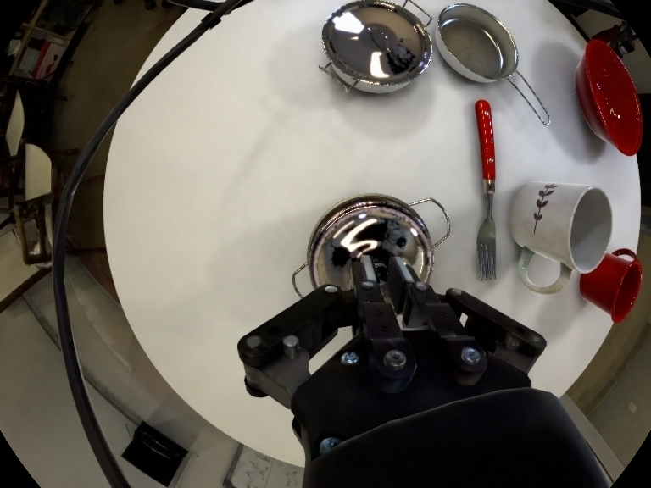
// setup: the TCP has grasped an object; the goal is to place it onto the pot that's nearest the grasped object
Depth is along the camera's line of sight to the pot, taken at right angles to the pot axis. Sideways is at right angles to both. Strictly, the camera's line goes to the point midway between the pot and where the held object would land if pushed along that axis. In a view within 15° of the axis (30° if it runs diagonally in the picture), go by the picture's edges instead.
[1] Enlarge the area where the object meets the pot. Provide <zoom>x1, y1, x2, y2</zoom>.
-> <zoom>200, 100, 460, 360</zoom>
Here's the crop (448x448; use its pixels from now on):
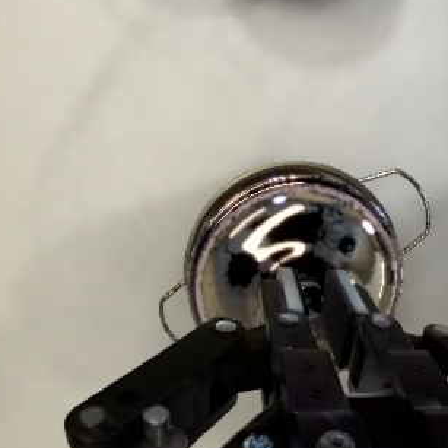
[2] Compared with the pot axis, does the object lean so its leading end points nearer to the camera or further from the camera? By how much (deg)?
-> Nearer, 1.6 degrees
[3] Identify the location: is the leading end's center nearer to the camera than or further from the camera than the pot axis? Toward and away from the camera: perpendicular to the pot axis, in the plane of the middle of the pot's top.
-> Further
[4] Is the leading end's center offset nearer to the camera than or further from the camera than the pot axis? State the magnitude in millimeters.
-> Further, 5 mm
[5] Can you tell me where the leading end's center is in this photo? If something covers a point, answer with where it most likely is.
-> [298, 287]
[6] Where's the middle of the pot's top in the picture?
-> [295, 273]
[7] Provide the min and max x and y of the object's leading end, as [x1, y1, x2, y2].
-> [187, 174, 402, 383]
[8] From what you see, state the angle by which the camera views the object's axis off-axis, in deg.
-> 21.2 degrees
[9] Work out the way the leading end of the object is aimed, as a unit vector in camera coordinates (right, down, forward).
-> [0.02, -0.24, 0.97]
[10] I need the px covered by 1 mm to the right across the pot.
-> 2.3
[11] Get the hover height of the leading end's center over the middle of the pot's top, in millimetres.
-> 4 mm
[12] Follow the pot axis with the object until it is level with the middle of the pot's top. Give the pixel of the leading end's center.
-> [297, 283]
